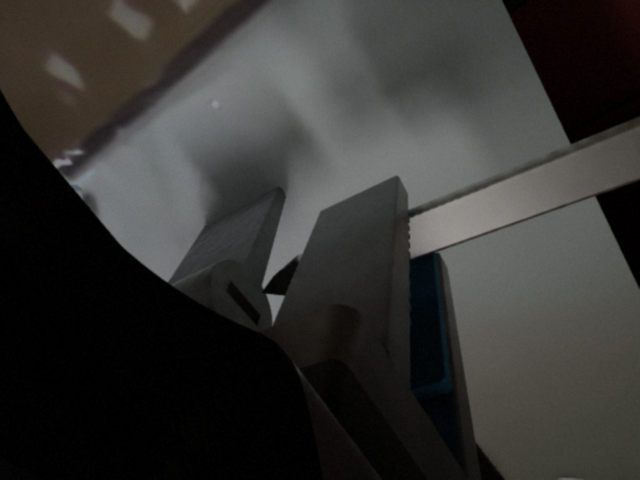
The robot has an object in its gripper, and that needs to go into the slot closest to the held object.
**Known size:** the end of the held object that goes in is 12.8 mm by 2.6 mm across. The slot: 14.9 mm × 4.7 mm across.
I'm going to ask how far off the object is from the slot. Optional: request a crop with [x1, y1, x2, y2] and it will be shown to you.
[220, 230, 330, 340]
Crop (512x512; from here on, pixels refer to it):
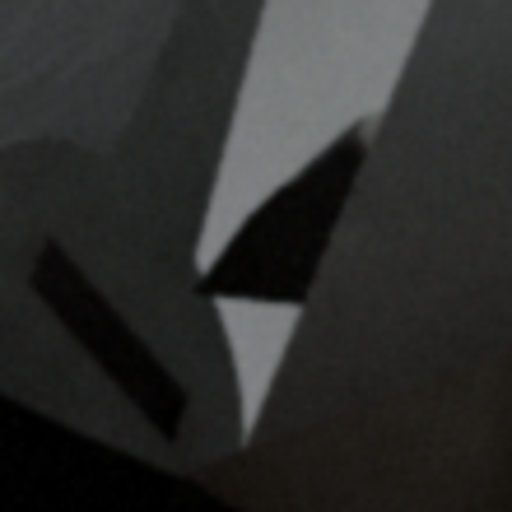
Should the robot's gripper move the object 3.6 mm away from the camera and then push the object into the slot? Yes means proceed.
No. That move goes the wrong way. Swing the object's rear end 3° up in the image and 4° away from the camera, pivoting on its leading end. Twist it 6° counterclockwise, as seen from its rear end. Shift the object 3.6 mm towards the camera. Then push it straight in.
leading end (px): (191, 294)
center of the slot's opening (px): (111, 341)
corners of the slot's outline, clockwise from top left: (48, 235), (187, 395), (172, 446), (28, 283)
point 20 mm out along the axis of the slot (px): (375, 223)
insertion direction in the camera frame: [-0.84, 0.40, 0.35]
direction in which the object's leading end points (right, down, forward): [-0.83, 0.35, 0.43]
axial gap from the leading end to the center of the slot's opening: 4.6 mm
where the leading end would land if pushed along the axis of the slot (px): (134, 319)
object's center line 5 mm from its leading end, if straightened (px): (254, 265)
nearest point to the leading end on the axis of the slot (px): (168, 315)
